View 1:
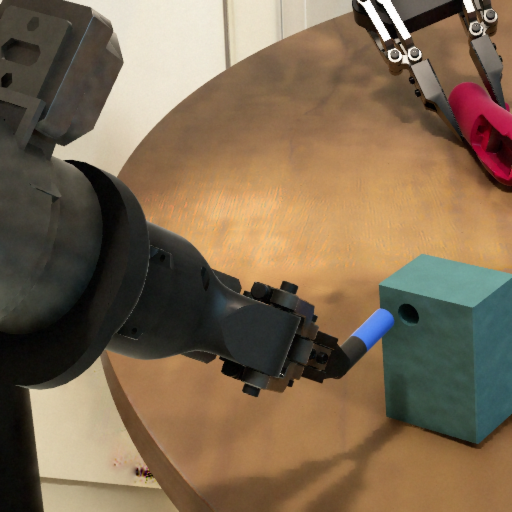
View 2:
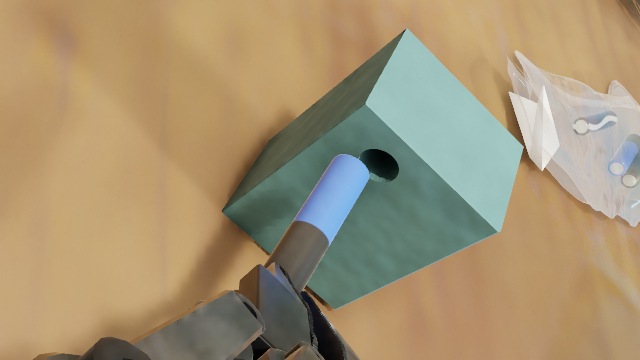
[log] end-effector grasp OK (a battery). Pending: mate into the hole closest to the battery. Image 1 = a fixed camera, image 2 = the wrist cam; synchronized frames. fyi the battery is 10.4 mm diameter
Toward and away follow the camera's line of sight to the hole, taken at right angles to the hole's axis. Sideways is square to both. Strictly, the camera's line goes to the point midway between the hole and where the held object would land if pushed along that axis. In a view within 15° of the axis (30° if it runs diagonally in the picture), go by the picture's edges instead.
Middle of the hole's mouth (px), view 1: (408, 314)
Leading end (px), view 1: (386, 316)
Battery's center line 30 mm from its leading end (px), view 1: (350, 352)
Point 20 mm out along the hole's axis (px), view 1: (384, 332)
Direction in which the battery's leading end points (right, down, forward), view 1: [0.59, -0.51, 0.62]
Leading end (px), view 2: (353, 165)
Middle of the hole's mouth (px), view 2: (378, 165)
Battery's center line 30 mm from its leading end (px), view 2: (298, 253)
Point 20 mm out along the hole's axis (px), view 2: (353, 216)
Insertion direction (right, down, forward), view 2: [0.35, -0.63, 0.69]
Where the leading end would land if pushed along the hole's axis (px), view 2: (362, 146)
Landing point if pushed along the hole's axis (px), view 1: (395, 309)

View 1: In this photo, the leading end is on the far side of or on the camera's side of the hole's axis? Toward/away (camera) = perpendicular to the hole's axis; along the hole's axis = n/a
Far side

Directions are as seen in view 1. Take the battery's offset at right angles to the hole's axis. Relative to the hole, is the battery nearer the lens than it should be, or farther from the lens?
Farther

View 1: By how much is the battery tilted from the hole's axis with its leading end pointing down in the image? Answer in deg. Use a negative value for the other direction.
-6.6

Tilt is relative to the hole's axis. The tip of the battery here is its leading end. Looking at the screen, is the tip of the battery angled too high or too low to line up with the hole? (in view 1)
Too high

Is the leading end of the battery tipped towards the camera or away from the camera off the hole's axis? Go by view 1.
Towards

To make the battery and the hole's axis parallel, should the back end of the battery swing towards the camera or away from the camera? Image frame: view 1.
Towards

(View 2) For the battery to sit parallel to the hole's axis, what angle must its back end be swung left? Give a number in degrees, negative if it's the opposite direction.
-3.7

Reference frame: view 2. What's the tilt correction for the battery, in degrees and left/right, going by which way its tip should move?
3.7° left
